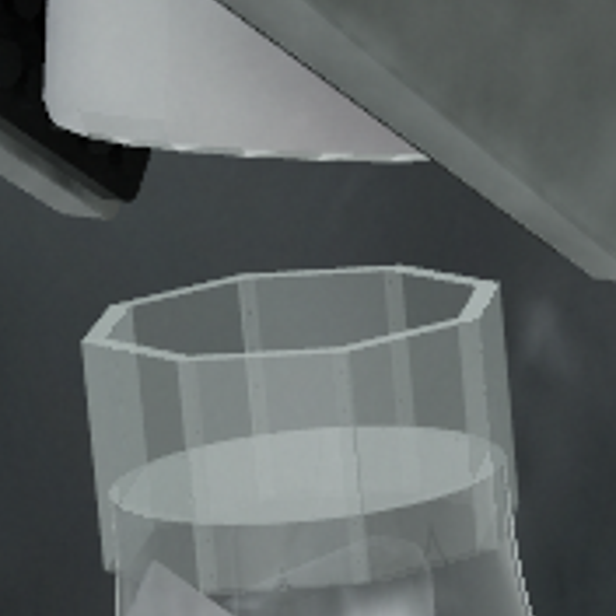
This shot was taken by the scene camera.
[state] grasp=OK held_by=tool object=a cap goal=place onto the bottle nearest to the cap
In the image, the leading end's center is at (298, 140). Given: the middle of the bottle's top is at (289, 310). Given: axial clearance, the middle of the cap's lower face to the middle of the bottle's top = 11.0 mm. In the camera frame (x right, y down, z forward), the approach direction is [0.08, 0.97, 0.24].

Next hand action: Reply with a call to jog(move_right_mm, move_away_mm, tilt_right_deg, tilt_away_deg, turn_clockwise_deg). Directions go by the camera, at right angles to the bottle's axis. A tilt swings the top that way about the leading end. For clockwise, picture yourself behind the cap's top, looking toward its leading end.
jog(-1.5, -0.8, -8, -6, 0)
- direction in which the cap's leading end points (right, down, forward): [-0.05, 0.99, 0.14]
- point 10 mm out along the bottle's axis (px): (276, 159)
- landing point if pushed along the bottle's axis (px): (312, 306)
